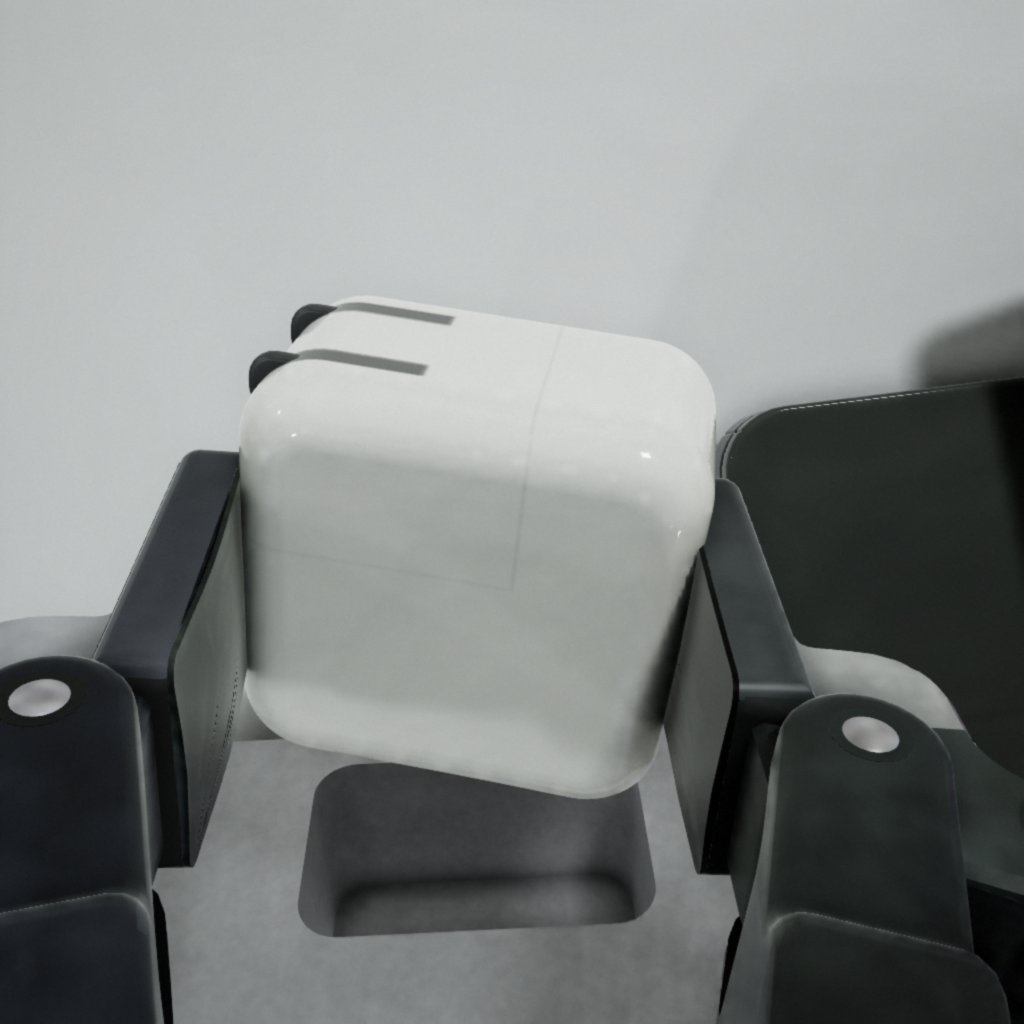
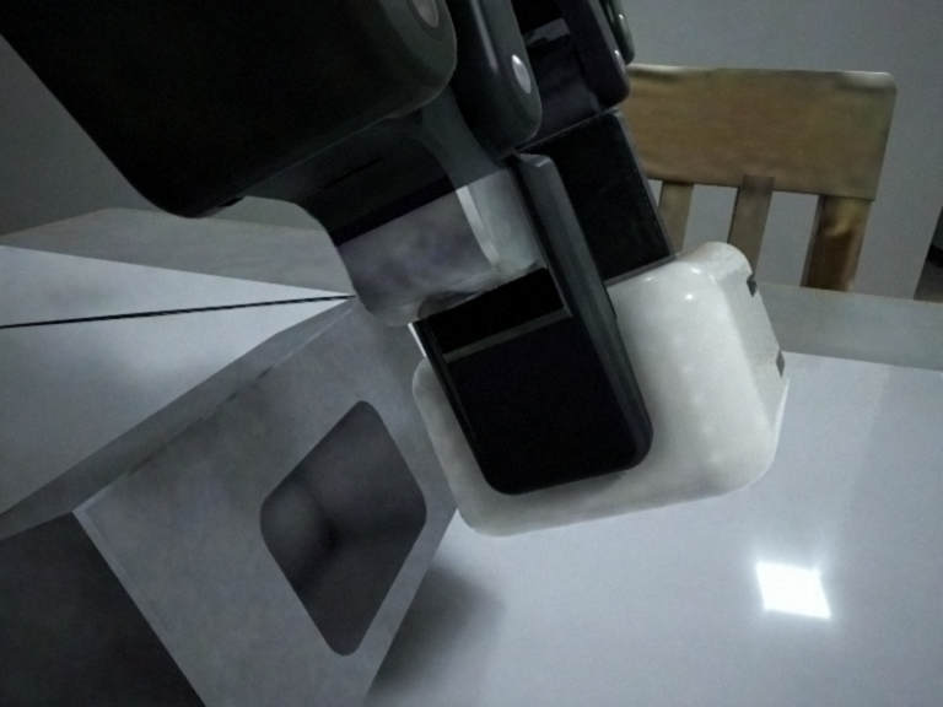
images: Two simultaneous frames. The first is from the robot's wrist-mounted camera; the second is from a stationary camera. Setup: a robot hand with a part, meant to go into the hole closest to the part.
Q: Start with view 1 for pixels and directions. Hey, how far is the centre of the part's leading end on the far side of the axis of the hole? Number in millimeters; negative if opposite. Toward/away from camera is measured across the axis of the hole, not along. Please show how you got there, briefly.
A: View 1: leading end at [460, 706], hole at [476, 837]
View 2: leading end at [485, 418], hole at [357, 513]
Let g be the gap along the axis, d the offset away from view 1's camera, and s the offset to the right in view 1
s ≈ -0.8 mm
In view 1 it looks 14.9 mm out along the axis: 0.67 g + 0.74 d = 14.9
In view 2 it looks -8.5 mm across the axis (down is positive): 0.89 d + 0.45 s = -8.5
Solving: g = 32.3 mm, d = -9.1 mm
Answer: -9.1
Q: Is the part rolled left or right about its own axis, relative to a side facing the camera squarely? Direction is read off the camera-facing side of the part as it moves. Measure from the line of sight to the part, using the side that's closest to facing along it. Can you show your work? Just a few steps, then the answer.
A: Across its leading end, its midline runs from [300, 677] to [624, 737]
Square to the camera, that would run from [295, 690] to [624, 723]
So it's rolled about 7° left
Answer: left
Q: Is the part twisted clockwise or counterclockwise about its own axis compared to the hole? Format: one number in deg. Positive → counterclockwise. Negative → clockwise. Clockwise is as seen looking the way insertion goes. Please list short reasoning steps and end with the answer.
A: Across its leading end, its midline runs from [300, 677] to [624, 737]
Matched to the hole, that would run from [293, 697] to [623, 715]
So it's rolled about 11° clockwise
Answer: -11
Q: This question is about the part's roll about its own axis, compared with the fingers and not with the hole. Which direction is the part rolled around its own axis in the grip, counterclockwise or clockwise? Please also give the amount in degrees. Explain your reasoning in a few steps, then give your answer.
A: Across its leading end, its midline runs from [300, 677] to [624, 737]
Square in the fingers, that would run from [293, 696] to [623, 717]
So it's rolled about 10° clockwise
Answer: clockwise, 10 deg
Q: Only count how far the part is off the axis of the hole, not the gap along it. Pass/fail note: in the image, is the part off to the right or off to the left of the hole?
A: Off to the left
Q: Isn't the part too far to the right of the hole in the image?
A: No
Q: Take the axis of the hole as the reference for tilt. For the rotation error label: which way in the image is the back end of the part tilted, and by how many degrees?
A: Right, 8°
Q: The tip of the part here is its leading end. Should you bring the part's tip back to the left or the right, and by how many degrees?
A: The right, 8°
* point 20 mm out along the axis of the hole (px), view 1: [469, 730]
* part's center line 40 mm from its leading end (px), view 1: [492, 402]
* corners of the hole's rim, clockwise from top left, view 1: [318, 766], [632, 751], [662, 921], [292, 939]
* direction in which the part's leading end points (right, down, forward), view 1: [-0.10, 0.85, 0.52]
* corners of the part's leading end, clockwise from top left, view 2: [396, 378], [505, 326], [551, 447], [460, 538]
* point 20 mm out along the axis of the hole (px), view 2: [447, 483]
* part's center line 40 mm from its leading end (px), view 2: [722, 348]
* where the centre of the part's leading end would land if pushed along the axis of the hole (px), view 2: [334, 471]
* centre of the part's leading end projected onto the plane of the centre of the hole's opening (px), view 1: [474, 890]
